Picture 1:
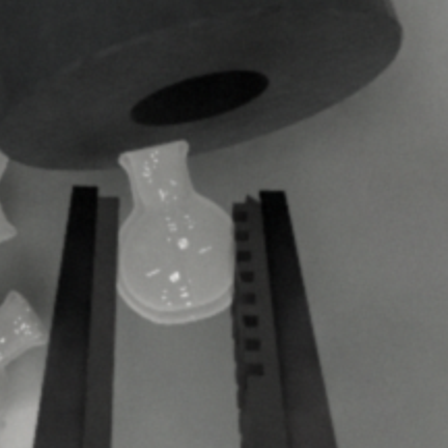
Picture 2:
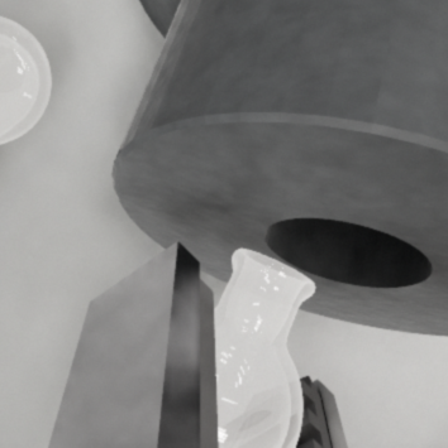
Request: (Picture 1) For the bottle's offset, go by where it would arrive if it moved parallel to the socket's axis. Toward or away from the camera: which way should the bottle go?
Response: Toward the camera
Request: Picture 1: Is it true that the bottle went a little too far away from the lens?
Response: Yes
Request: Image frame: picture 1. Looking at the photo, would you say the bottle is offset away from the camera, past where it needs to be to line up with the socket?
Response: Yes
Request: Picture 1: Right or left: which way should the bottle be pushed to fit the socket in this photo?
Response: It should be pushed to the right.
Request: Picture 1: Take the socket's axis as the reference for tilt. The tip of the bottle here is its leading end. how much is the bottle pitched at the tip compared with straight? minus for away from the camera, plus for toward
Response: +14.6°
